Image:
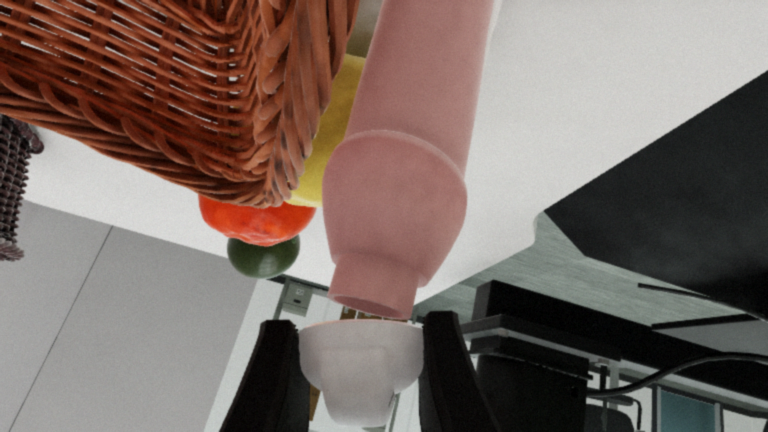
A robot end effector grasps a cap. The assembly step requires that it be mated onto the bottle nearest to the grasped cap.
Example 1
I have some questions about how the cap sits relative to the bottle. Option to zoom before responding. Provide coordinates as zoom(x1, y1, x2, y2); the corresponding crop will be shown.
zoom(240, 222, 450, 432)
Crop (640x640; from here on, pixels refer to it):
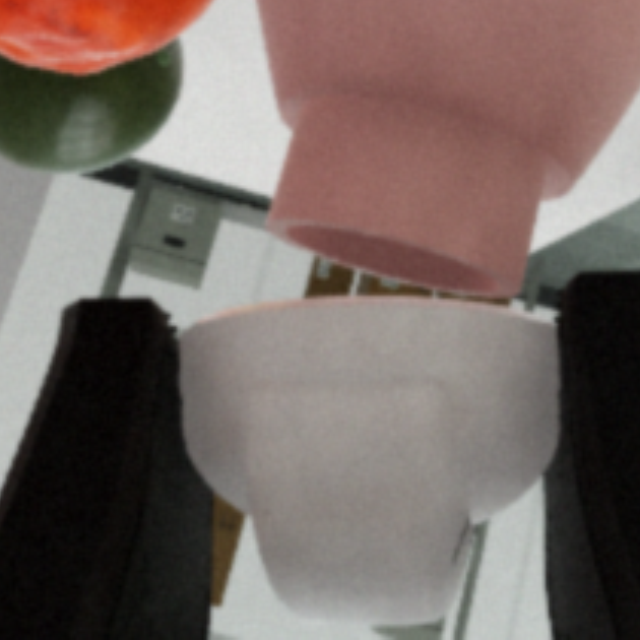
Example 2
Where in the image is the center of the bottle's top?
(392, 260)
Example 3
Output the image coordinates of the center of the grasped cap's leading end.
(374, 331)
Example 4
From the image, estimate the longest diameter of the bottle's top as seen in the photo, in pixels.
265
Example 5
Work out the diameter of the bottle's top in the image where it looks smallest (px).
43
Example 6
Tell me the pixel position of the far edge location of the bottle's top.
(387, 279)
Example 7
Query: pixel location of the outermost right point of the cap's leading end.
(563, 333)
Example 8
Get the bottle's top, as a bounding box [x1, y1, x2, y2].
[264, 219, 520, 297]
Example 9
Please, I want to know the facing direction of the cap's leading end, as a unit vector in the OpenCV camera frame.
[-0.01, -0.91, 0.41]
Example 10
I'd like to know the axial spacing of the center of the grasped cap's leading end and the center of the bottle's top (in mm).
5
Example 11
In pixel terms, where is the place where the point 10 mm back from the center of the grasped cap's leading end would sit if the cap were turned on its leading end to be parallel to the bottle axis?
(338, 471)
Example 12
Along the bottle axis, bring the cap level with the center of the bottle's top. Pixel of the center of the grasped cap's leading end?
(390, 269)
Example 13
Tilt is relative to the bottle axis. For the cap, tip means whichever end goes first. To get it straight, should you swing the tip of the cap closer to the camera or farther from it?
closer
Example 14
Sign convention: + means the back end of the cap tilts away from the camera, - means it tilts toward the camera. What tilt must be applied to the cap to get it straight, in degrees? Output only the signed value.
+4
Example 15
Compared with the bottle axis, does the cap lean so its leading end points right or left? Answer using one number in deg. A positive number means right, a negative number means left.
-14
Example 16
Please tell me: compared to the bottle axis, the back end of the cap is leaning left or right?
right
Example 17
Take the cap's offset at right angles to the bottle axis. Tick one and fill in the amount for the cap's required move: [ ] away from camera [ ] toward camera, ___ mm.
Toward camera, 4 mm
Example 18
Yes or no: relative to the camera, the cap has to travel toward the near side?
Yes
